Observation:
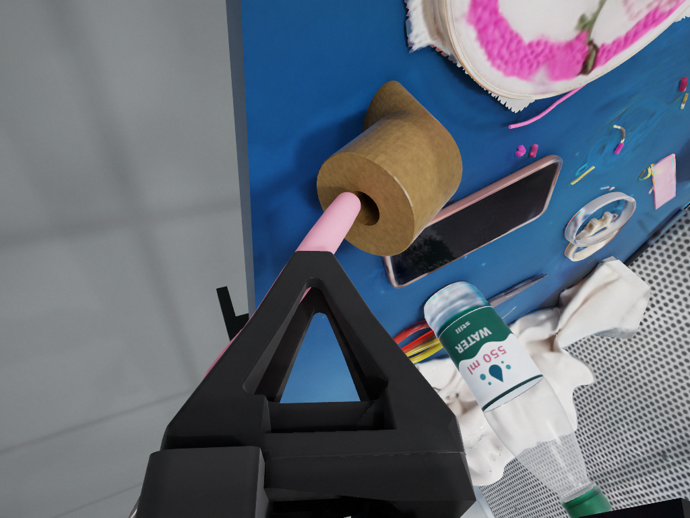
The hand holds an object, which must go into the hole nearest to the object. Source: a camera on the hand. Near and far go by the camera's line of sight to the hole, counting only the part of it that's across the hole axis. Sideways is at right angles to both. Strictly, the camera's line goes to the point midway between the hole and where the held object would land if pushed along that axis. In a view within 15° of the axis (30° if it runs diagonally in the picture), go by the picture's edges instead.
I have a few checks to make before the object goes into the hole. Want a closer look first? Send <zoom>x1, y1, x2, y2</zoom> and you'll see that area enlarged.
<zoom>260, 160, 380, 280</zoom>
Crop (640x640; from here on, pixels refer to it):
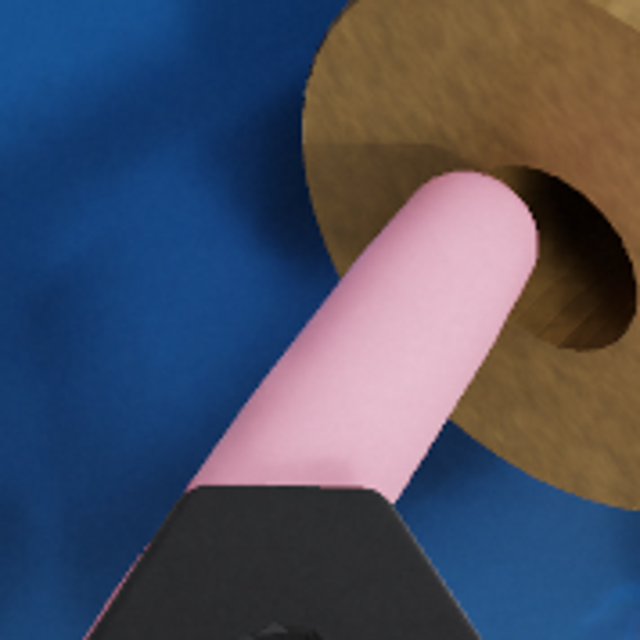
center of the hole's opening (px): (546, 260)
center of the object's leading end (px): (480, 222)
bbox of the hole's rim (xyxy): [459, 164, 637, 351]
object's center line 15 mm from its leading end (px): (404, 332)
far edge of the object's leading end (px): (446, 255)
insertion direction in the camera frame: [0.59, -0.59, 0.55]
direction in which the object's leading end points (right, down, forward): [0.42, -0.68, 0.60]
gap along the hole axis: 3.2 mm
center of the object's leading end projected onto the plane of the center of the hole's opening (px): (502, 203)
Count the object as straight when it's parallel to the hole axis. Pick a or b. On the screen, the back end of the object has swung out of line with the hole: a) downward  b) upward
a
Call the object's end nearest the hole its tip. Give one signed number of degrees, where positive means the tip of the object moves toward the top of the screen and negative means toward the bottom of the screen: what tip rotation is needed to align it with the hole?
-10
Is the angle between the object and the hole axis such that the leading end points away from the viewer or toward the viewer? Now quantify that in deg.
5 degrees away
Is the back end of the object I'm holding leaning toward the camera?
Yes.
